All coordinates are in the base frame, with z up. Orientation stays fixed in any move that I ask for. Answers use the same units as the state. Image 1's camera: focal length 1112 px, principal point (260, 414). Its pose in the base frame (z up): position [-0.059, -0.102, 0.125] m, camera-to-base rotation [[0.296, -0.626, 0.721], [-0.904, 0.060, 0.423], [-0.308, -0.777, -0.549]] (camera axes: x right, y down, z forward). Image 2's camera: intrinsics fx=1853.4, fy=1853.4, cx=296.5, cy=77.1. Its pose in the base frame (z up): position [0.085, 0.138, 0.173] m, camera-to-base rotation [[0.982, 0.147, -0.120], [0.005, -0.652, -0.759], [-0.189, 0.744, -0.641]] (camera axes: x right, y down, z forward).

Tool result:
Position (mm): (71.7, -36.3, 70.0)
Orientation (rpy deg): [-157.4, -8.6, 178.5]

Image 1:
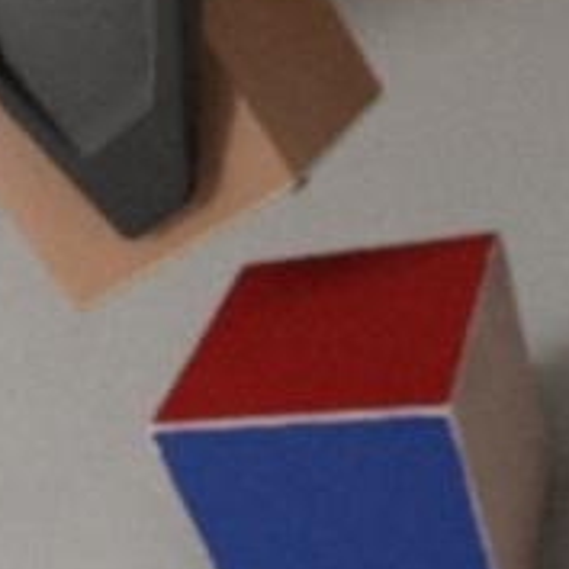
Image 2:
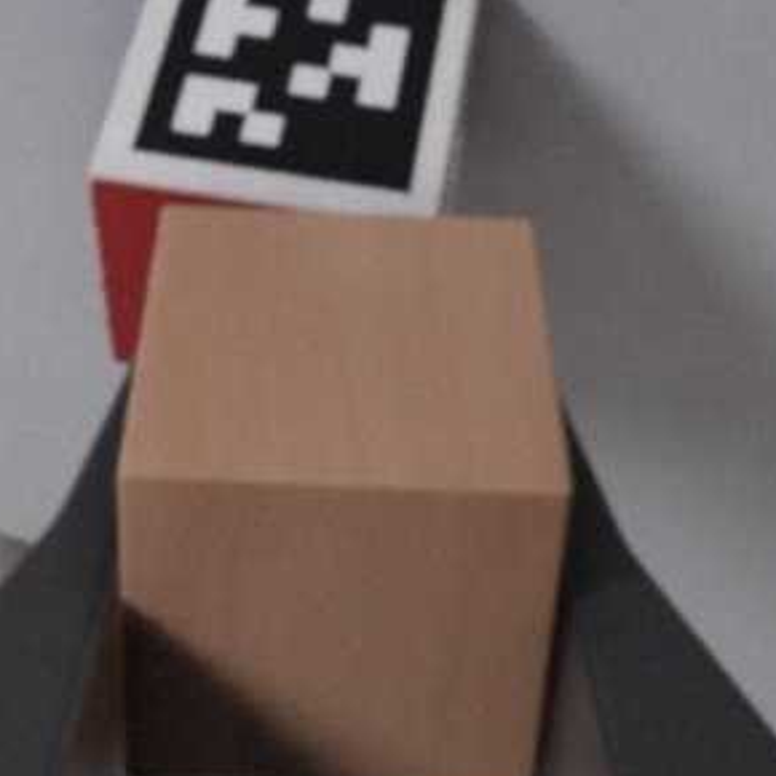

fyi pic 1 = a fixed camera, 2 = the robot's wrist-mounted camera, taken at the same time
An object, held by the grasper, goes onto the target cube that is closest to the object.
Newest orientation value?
[-157.4, -8.6, 178.5]
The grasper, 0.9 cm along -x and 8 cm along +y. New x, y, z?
(62.7, 43.7, 70.0)
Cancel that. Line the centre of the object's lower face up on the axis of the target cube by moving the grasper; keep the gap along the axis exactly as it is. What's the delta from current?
(-11.9, -12.4, 0.0)
